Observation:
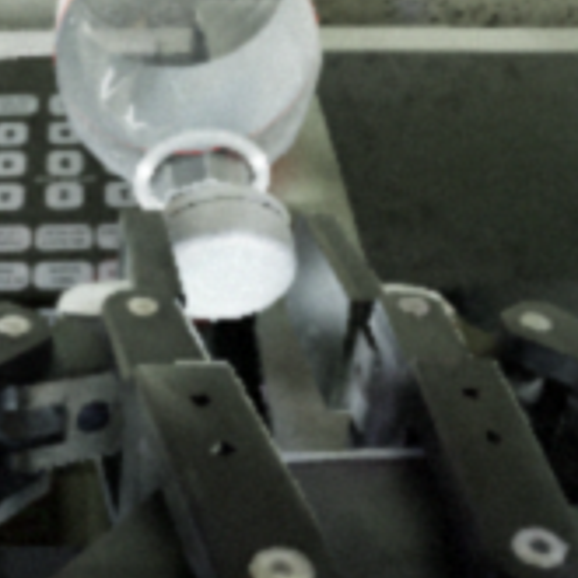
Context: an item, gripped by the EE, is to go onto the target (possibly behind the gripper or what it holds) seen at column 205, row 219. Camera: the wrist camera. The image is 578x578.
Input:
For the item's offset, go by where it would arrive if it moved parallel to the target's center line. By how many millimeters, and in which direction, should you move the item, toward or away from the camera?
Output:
2.9 mm away from the camera
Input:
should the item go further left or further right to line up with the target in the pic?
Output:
further left
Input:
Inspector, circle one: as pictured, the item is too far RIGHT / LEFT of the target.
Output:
Right
